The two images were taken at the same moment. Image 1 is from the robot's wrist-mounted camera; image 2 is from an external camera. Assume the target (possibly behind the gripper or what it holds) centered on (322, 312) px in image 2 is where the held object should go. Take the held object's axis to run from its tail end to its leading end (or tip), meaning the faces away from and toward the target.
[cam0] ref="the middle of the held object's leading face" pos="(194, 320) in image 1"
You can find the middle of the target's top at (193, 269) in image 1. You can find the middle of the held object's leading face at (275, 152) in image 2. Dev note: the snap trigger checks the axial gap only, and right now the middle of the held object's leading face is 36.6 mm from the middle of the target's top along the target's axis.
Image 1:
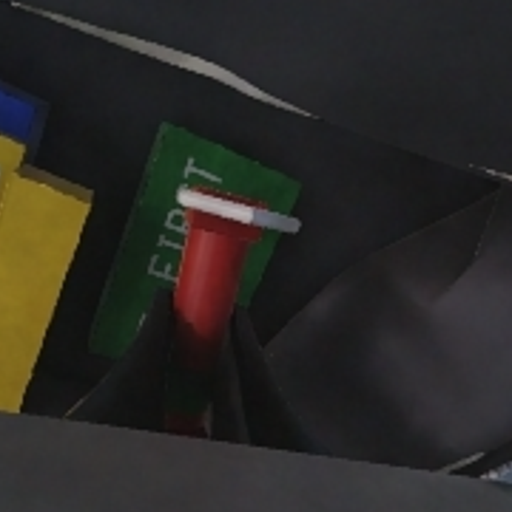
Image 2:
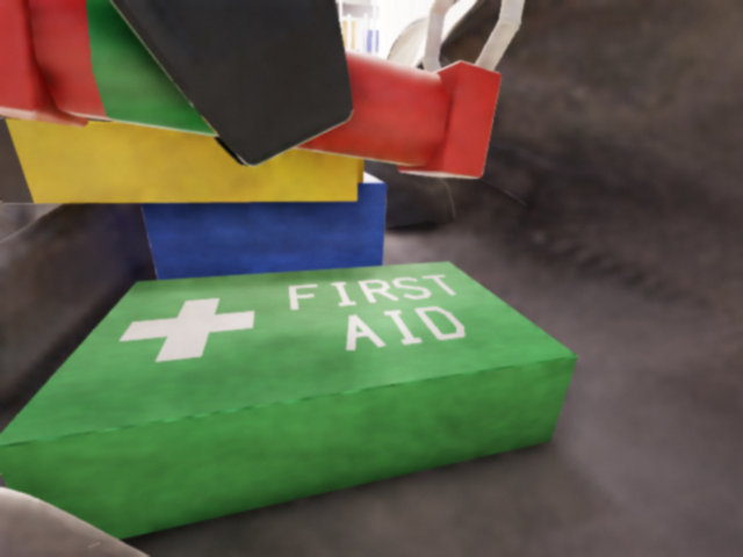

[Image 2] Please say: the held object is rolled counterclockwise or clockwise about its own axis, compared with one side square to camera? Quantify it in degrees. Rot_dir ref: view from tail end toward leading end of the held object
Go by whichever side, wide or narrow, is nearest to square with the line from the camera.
counterclockwise, 8.2°
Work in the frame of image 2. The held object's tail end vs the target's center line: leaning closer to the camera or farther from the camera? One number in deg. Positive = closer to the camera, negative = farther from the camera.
-6.2
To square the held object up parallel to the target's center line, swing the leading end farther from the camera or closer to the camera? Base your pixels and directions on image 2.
farther
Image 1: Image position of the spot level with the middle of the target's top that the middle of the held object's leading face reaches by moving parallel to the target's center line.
(181, 286)
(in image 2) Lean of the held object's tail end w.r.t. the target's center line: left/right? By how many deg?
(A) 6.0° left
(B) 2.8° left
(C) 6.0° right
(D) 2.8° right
C
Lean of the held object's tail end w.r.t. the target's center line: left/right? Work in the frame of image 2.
right
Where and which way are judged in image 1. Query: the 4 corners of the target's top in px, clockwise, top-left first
(167, 120), (305, 183), (213, 385), (86, 352)
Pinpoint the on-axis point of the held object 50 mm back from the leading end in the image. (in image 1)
(210, 370)
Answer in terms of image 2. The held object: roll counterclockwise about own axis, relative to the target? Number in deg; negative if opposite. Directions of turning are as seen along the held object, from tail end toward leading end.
7.8
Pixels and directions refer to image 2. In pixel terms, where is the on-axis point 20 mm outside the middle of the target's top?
(320, 233)
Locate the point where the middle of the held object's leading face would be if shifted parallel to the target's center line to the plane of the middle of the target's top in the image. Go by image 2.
(287, 311)
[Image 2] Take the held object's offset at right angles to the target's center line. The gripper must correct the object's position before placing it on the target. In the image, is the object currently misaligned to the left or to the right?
To the left
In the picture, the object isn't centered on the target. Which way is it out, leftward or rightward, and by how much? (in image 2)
Leftward, 8.4 mm
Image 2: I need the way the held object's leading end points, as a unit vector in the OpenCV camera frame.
[-0.11, 0.96, 0.26]
